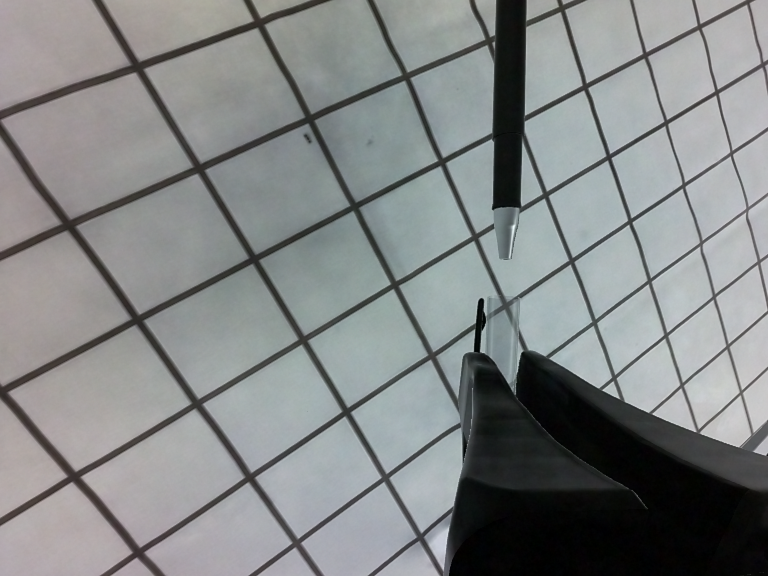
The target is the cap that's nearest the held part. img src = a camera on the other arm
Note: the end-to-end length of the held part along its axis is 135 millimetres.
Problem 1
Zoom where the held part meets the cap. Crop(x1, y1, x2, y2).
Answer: crop(400, 150, 600, 350)
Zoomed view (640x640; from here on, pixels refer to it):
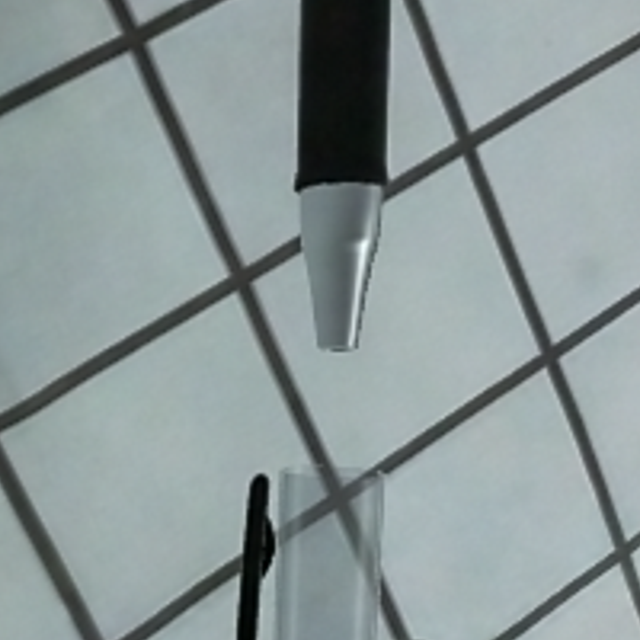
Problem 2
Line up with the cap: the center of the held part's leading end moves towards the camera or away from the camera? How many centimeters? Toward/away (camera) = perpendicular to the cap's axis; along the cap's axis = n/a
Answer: Can't tell exactly from this view: somewhere between 0.50 cm towards and 0.70 cm away. I'd look again from closer, or from another side.
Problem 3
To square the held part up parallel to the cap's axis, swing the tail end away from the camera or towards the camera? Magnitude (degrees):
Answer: Towards, 4 deg
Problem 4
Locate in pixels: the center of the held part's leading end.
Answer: [337, 351]
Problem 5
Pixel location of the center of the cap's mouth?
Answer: [331, 471]
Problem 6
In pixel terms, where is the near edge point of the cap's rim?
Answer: [331, 477]
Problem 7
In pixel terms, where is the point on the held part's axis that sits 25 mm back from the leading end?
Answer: [342, 87]
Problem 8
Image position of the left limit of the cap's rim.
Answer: [283, 469]
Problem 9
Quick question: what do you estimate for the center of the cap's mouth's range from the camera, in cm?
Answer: 11.9 cm
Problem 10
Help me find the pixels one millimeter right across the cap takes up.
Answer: 10.9
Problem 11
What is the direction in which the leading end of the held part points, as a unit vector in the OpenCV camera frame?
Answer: [-0.02, 1.00, 0.02]
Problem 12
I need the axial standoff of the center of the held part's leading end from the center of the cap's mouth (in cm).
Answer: 1.16 cm
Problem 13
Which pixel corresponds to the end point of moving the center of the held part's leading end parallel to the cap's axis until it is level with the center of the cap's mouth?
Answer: [331, 472]
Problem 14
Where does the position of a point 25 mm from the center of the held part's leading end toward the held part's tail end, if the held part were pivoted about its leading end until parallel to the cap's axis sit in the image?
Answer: [349, 82]
